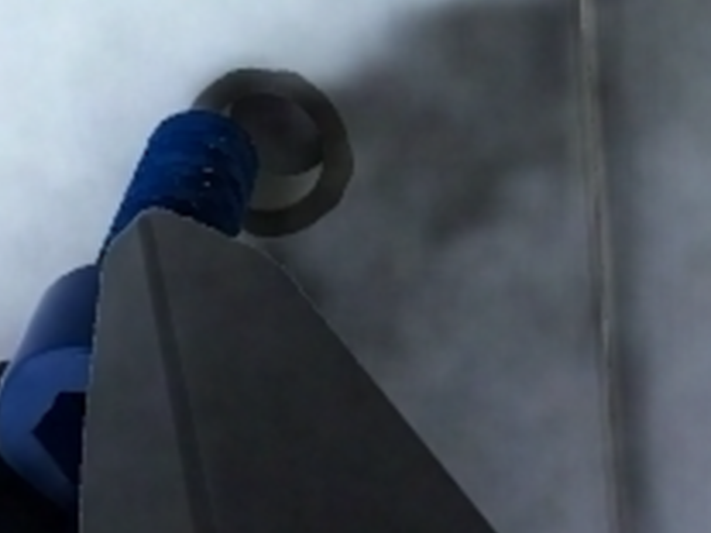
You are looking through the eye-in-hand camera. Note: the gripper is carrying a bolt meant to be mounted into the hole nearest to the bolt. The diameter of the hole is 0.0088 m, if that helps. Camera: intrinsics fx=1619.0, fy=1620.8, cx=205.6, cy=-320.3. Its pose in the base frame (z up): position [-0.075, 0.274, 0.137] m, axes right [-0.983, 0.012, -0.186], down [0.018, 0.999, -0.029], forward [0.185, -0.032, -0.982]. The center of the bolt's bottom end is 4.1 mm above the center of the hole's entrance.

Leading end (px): (204, 155)
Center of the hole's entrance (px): (265, 152)
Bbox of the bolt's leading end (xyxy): [149, 105, 259, 203]
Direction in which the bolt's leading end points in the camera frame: [0.21, -0.30, 0.93]
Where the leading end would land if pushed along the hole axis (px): (214, 141)
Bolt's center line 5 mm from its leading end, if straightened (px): (190, 173)

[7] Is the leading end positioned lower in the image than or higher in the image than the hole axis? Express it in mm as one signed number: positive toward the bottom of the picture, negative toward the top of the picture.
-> -0.6

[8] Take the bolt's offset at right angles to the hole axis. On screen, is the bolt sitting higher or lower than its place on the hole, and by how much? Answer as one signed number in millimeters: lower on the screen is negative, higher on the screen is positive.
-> +0.6 mm

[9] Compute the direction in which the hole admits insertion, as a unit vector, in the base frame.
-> [0.00, 0.00, -1.00]

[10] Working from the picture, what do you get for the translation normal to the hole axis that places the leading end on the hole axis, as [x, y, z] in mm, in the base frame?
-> [-3.9, 0.7, 0.0]

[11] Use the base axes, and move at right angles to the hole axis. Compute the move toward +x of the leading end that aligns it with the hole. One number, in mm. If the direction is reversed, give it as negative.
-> -3.9

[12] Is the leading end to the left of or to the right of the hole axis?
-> Left

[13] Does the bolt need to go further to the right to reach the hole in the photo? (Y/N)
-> Y

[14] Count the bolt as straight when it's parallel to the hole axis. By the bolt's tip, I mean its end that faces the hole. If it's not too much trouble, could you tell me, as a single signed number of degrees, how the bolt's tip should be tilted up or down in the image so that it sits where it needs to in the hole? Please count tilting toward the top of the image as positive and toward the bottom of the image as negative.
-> -19°

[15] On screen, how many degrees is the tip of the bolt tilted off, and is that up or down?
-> 19°, up

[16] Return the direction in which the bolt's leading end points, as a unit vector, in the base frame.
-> [-0.04, -0.32, -0.95]

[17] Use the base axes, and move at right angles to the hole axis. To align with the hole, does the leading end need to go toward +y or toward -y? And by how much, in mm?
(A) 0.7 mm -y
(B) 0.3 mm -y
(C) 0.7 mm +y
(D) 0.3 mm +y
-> C
